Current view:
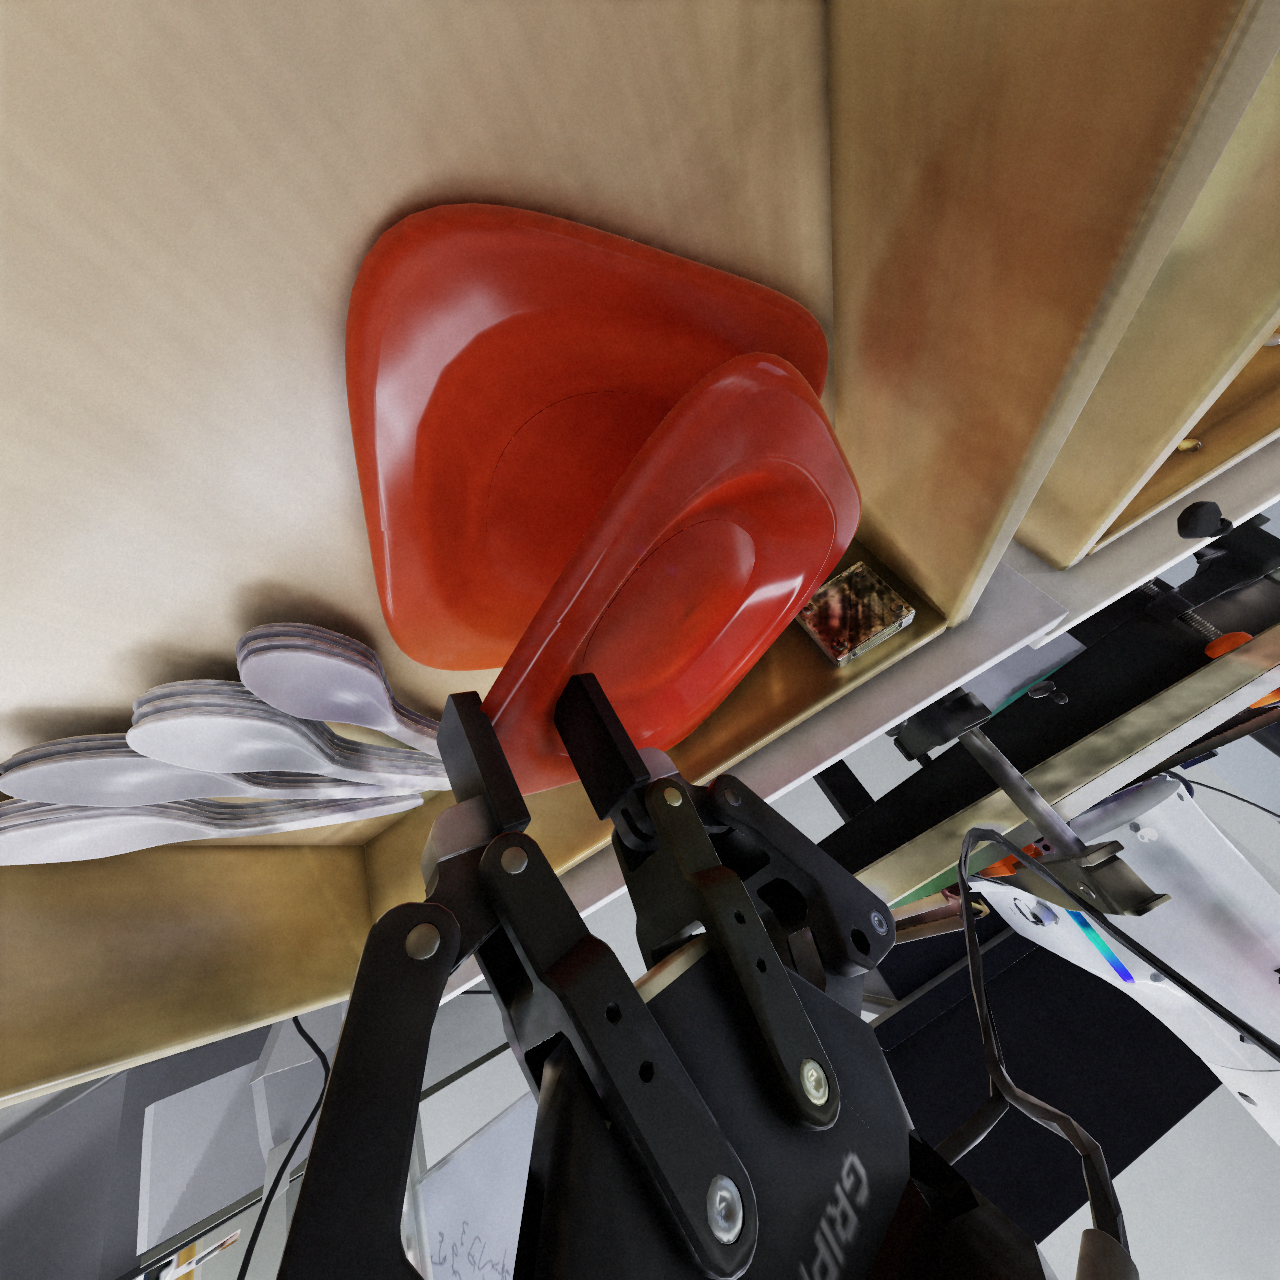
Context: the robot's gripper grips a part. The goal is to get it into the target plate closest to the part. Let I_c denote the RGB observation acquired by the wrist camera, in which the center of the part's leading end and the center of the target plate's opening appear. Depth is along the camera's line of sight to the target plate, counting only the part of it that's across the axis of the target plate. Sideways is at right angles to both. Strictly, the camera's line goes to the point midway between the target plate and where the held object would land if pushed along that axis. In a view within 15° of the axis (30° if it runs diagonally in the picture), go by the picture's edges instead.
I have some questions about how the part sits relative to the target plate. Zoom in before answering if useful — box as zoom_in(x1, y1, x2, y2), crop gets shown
zoom_in(190, 180, 970, 960)
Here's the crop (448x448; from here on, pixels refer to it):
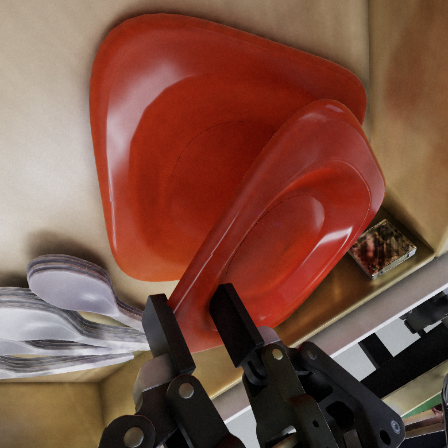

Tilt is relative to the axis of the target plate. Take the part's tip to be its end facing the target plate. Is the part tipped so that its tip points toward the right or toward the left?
Its tip points toward the left.

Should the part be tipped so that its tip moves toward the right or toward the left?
Its tip should move toward the right.

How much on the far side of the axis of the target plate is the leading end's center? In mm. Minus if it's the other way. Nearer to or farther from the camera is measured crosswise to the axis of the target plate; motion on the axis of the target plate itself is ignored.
21.5

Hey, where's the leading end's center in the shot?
(277, 249)

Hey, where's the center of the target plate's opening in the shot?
(241, 198)

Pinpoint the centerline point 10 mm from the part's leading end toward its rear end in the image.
(288, 259)

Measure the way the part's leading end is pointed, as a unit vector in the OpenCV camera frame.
[-0.61, -0.64, 0.46]

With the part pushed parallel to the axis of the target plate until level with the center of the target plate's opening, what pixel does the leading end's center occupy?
(255, 216)
